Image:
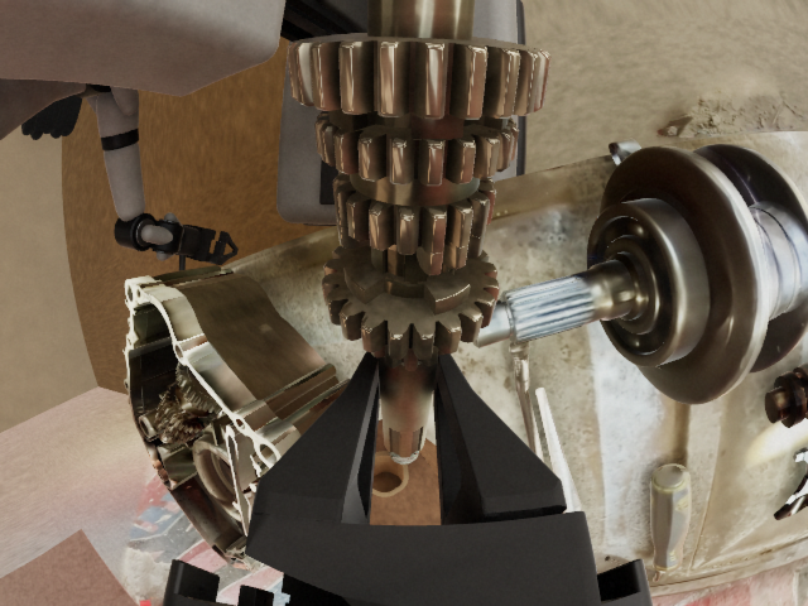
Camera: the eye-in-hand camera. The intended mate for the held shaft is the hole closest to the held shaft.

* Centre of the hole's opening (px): (384, 473)
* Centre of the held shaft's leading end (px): (403, 450)
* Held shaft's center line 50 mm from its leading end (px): (405, 407)
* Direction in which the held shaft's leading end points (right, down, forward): [-0.02, 0.71, 0.70]
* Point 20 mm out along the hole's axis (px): (382, 461)
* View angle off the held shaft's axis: 22 degrees
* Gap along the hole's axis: 10.5 mm
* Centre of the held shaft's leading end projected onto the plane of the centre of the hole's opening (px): (403, 457)
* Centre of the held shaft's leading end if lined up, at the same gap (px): (383, 467)
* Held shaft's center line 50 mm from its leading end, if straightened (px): (404, 408)

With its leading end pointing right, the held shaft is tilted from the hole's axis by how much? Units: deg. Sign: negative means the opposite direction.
0

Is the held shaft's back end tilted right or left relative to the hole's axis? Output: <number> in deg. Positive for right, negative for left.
0

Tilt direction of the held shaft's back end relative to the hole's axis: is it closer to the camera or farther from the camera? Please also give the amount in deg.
Farther, 1 degree

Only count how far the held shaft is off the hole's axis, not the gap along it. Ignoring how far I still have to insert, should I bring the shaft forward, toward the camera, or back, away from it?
I should bring it forward.

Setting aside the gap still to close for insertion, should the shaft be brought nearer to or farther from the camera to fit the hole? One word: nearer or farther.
nearer
